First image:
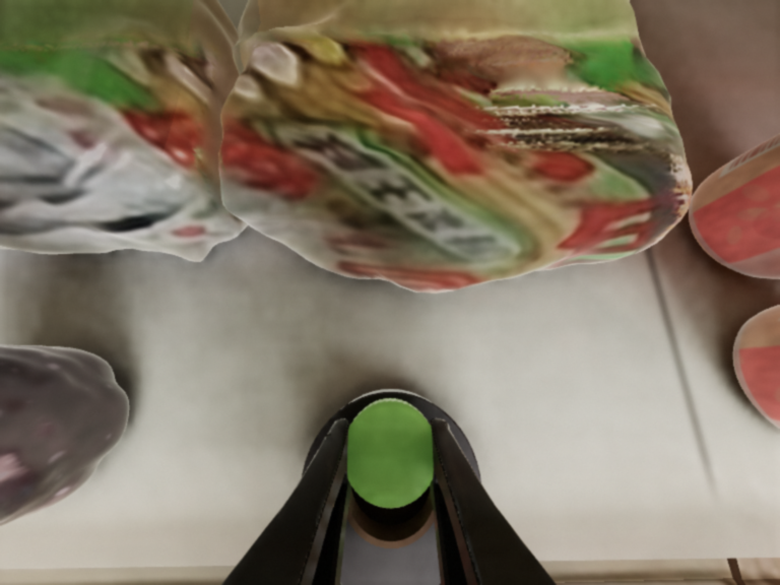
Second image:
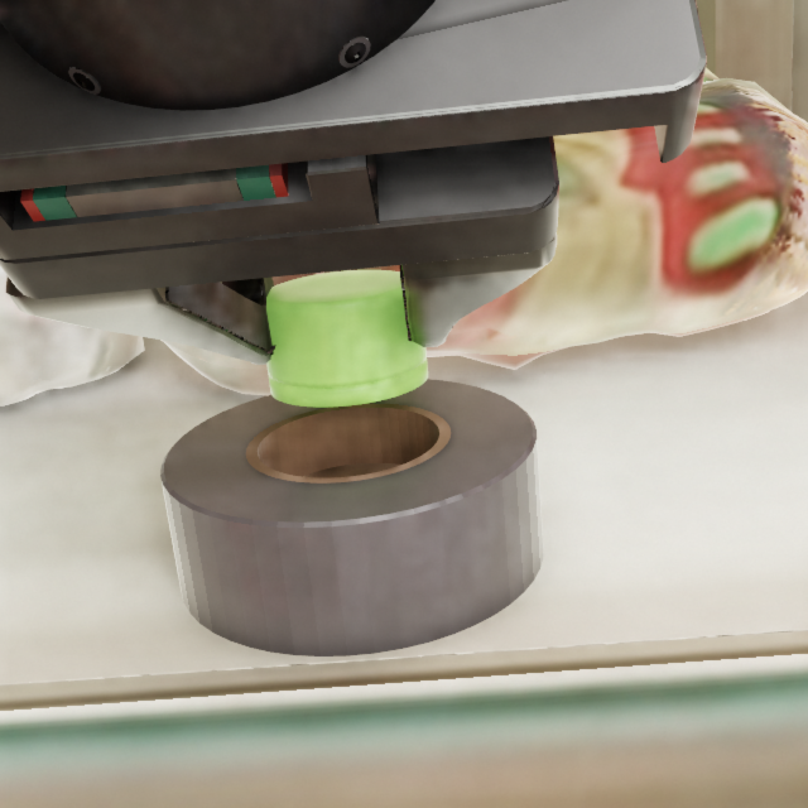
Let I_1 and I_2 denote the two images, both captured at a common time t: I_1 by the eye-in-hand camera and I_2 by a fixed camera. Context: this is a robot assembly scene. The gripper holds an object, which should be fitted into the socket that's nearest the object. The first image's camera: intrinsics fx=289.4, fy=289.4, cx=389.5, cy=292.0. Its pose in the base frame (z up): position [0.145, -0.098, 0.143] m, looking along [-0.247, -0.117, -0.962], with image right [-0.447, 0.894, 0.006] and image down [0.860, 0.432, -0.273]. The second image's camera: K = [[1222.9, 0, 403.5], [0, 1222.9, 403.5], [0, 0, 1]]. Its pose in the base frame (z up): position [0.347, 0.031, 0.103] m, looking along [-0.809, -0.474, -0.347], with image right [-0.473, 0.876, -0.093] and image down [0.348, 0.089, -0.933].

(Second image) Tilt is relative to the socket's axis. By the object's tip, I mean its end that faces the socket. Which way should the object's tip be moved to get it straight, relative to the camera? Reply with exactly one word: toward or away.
away

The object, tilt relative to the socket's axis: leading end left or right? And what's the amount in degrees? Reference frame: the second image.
0°

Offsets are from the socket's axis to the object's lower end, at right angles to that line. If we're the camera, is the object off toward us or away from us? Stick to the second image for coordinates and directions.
away from us
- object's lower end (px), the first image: (390, 441)
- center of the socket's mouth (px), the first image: (391, 488)
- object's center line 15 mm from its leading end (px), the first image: (390, 450)
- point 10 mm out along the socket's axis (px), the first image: (391, 499)
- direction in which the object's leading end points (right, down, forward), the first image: [0.00, 0.32, 0.95]
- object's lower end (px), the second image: (349, 384)
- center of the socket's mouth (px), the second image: (348, 440)
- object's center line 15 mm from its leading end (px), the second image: (340, 306)
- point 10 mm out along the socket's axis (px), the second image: (342, 386)
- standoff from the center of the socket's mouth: 4.7 mm
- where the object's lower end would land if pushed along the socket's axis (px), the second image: (352, 407)
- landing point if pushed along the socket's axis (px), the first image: (390, 439)
